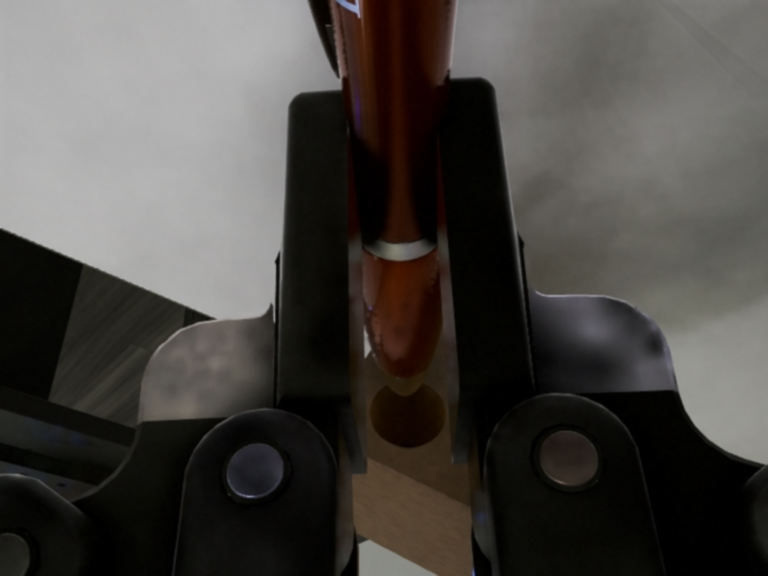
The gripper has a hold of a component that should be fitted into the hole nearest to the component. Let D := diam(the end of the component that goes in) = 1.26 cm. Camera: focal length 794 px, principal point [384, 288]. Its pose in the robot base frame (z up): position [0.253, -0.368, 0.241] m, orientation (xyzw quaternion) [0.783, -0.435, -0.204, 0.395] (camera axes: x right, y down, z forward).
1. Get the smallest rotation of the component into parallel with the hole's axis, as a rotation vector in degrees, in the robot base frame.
[-4, 6, -1]

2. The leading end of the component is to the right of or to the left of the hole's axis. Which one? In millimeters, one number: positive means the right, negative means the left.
-0.6

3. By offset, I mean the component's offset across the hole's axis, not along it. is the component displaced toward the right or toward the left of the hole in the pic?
toward the left

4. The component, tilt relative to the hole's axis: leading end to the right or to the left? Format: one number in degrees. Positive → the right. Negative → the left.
1.1

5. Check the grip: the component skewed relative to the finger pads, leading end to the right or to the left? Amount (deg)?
left, 0.5°

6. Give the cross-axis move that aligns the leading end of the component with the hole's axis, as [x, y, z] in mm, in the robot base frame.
[0.2, -0.4, 3.9]

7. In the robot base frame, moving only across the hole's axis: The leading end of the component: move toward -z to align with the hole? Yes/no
no

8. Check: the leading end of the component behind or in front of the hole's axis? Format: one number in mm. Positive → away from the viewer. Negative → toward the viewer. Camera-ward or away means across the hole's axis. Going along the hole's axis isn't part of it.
3.9

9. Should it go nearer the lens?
Yes

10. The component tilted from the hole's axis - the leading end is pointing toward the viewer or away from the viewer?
away

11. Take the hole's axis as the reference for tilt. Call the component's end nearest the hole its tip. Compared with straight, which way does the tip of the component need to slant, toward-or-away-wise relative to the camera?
Toward the camera
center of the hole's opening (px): [407, 412]
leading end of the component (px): [404, 387]
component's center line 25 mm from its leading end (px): [402, 324]
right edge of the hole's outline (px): [446, 413]
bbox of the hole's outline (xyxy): [369, 380, 446, 447]
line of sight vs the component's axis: 23.3°
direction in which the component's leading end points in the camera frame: [0.04, 0.51, 0.86]
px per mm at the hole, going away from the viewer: 4.8
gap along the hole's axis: 2.7 mm
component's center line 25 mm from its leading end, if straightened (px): [405, 308]
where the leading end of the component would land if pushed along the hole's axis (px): [404, 394]
